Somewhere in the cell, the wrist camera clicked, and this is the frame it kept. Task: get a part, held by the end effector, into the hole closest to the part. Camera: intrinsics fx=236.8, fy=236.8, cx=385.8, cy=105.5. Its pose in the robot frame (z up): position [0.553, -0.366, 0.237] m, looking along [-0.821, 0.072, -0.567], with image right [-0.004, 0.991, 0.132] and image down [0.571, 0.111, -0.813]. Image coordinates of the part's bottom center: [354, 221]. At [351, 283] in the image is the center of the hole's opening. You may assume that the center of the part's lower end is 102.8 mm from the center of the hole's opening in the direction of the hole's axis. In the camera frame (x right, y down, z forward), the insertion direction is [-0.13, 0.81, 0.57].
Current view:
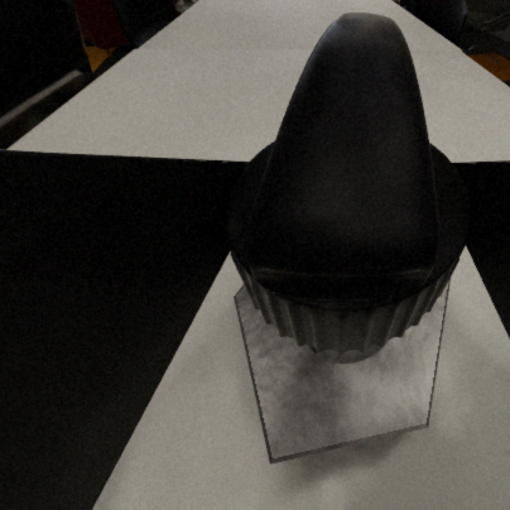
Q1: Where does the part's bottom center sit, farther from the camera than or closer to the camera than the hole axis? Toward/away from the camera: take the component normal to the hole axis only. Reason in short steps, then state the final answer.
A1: Bottom at [354, 221], hole at [351, 283]
Gap along the axis ≈ 102.8 mm
Pushed straight in, it lands at [344, 313]
Its miss has a component of 30.4 px closer to the camera
Scale that way ≈ 1.99 px/mm
Offset = 30.4 / 1.99 = 15.3 mm
Final answer: closer

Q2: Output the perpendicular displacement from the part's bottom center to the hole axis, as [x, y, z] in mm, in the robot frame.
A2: [-15.2, 2.4, 0.0]

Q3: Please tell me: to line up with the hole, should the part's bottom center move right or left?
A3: right

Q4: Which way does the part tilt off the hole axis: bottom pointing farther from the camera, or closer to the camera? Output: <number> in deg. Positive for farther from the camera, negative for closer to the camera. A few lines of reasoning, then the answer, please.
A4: If it were straight, the part would be seen about 29° from end-on
It's seen about 37° from end-on
Its tail end leans 37 - 29 = 8° farther from the camera, so its bottom points closer to the camera
Final answer: -8

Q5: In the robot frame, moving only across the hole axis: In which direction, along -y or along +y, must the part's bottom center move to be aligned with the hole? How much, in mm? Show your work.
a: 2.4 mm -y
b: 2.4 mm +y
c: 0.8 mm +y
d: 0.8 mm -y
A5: Move right ≈ 2.2 mm, along [0.01, 1.00, 0.00]
Move farther from the camera ≈ 15.3 mm, along [-1.00, 0.01, 0.00]
y: 2.2 × 1.0 + 15.3 × 0.01 = 2.4 mm
Final answer: b

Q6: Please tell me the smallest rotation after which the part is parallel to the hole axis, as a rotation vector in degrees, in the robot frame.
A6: [-2, 8, 0]

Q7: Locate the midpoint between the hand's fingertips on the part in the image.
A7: [353, 173]

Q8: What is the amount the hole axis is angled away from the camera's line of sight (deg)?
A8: 18

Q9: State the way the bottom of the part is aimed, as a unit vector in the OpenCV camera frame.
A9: [-0.10, 0.89, 0.44]
